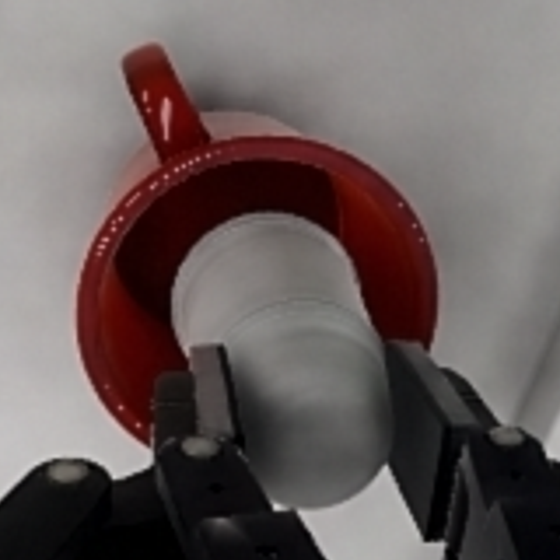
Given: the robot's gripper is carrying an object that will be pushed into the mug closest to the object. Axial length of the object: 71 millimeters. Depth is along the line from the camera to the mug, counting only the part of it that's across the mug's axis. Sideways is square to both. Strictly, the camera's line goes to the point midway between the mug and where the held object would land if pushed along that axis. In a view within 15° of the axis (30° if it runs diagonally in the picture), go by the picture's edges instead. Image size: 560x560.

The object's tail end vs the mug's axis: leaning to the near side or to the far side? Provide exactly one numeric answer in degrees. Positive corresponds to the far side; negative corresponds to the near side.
-1

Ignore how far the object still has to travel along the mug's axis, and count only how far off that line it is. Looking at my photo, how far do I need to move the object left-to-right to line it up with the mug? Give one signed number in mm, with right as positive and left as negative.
-2.0 mm

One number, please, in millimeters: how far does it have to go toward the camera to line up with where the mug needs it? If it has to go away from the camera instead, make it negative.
-5.4 mm

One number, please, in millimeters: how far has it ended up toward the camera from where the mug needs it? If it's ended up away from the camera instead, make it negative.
+5.4 mm
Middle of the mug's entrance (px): [264, 321]
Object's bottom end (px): [265, 303]
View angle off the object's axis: 22°
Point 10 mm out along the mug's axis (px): [270, 337]
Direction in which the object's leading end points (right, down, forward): [-0.02, -0.36, 0.93]
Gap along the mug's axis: 2.4 mm
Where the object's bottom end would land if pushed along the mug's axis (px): [264, 299]
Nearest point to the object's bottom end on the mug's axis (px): [265, 325]
